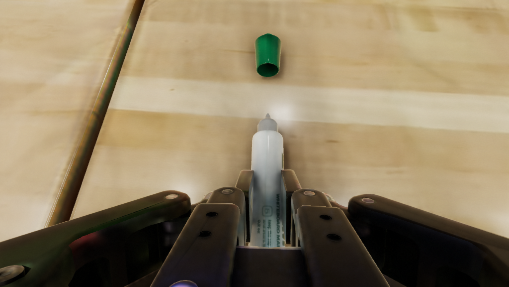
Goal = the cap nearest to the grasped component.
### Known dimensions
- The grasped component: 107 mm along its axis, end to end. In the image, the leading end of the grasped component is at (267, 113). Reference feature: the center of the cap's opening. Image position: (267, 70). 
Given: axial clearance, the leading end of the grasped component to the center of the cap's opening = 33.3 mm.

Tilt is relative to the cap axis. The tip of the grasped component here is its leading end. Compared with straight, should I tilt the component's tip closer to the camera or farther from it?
Closer to the camera.
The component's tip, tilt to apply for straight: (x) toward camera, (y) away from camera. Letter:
x
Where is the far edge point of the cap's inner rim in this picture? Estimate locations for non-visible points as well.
(267, 76)
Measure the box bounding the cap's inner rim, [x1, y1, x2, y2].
[257, 63, 278, 76]
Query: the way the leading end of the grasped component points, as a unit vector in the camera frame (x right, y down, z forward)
[0.03, -0.91, 0.42]
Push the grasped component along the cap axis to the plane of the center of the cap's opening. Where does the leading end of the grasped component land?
(268, 68)
